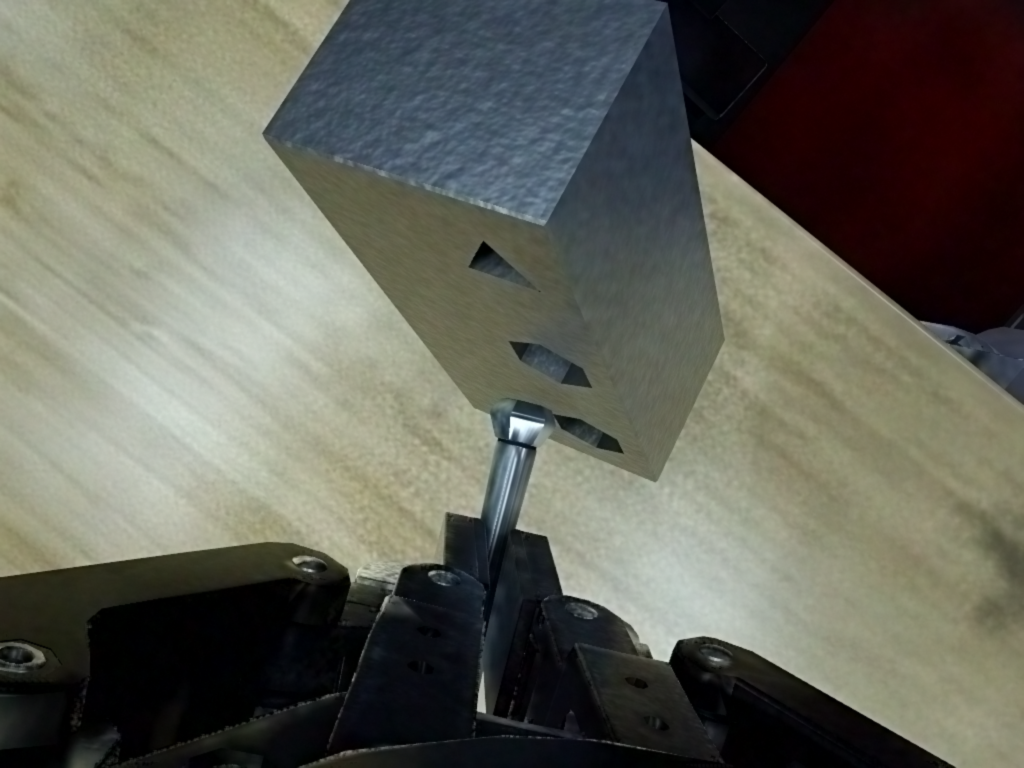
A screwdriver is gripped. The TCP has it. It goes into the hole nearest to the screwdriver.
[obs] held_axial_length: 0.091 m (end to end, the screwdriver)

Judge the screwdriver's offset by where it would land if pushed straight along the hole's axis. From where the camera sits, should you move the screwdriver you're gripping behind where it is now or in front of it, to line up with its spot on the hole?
In front
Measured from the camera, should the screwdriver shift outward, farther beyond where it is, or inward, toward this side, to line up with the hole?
Inward
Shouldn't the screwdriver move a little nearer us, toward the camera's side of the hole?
Yes
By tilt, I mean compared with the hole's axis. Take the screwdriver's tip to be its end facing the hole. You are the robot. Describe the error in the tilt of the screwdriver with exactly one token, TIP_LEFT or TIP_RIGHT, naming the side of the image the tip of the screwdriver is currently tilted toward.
TIP_LEFT
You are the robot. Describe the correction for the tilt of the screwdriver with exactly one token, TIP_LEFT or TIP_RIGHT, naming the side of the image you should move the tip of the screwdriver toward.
TIP_RIGHT
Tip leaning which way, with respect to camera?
Toward the camera.
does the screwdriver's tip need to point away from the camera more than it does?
yes
